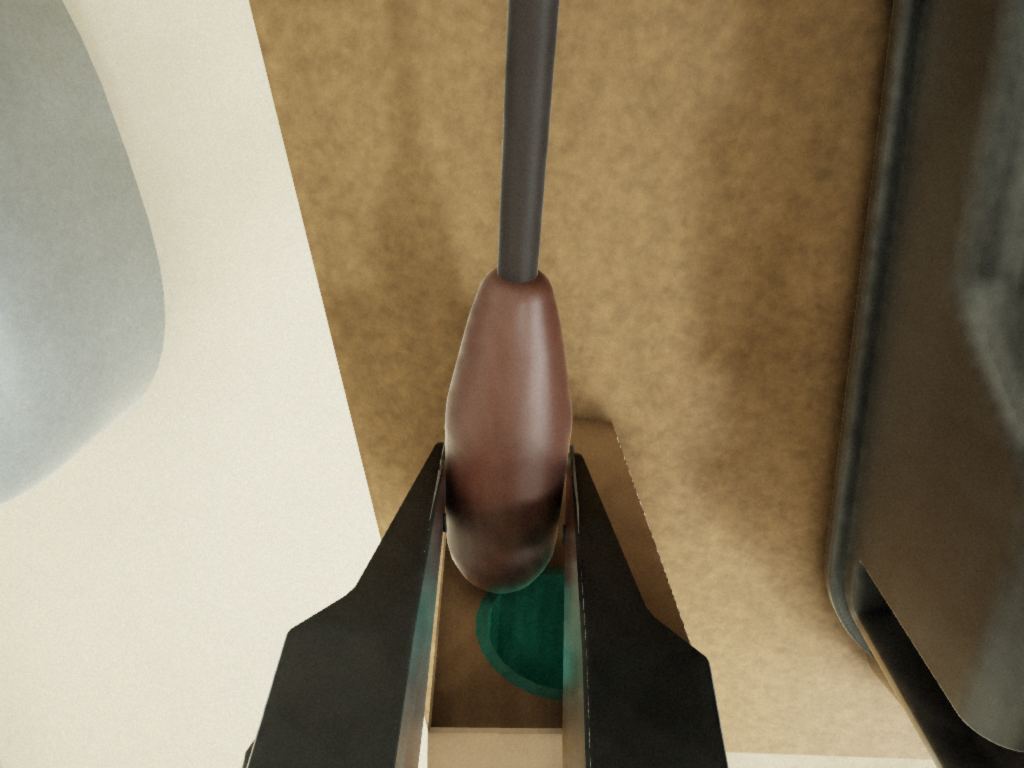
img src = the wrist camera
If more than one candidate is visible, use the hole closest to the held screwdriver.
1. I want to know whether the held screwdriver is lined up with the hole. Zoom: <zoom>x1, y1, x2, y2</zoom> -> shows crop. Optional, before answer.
<zoom>210, 198, 780, 768</zoom>
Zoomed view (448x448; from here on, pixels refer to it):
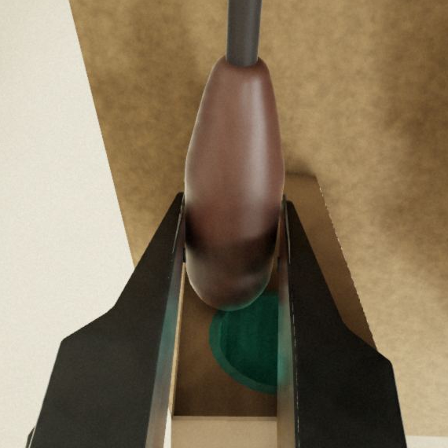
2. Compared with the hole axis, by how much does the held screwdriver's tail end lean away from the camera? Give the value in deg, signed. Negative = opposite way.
-10
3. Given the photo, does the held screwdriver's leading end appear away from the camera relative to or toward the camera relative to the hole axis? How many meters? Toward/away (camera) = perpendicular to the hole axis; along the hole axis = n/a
0.0091 m away
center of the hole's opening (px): (275, 336)
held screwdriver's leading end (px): (227, 288)
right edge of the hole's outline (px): (333, 343)
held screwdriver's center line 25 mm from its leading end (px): (233, 197)
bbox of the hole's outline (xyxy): [218, 295, 333, 386]
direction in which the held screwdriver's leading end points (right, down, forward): [-0.05, 0.80, 0.59]
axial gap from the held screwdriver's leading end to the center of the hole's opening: 0.0022 m
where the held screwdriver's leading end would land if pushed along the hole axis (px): (227, 296)
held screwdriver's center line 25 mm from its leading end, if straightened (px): (235, 183)
